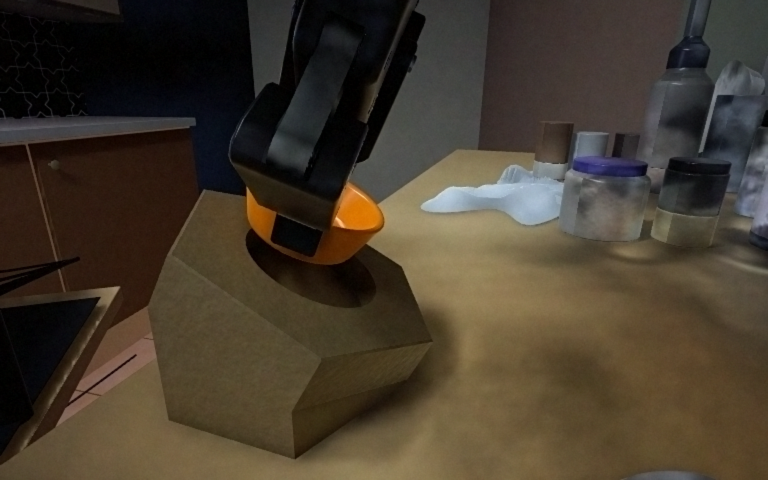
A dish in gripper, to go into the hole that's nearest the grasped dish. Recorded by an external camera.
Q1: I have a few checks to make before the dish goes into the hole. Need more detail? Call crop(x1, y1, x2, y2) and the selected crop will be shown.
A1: crop(170, 140, 420, 390)
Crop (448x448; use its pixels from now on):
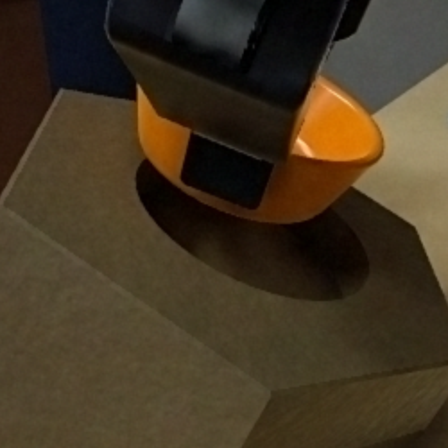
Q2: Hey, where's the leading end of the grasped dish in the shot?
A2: [235, 167]
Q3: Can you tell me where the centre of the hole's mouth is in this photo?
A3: [258, 217]
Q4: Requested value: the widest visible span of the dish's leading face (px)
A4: 197 px
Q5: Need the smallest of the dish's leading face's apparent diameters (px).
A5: 88 px
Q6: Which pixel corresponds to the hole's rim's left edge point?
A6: [142, 160]
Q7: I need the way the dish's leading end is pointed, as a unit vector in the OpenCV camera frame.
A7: [-0.44, 0.81, 0.38]
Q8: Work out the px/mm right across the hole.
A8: 3.4
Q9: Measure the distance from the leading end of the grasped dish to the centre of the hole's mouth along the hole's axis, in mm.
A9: 3.2 mm
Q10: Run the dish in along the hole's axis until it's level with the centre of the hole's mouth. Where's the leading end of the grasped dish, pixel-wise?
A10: [231, 175]
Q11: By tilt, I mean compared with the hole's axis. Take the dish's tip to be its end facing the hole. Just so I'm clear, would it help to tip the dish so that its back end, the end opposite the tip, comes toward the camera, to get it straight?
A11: No
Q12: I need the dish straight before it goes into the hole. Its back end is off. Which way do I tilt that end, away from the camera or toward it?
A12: Away from the camera.
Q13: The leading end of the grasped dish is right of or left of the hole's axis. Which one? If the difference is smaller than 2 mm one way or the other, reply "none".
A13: Left
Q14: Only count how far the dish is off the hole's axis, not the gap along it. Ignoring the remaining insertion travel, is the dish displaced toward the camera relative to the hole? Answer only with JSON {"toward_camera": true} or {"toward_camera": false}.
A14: {"toward_camera": false}
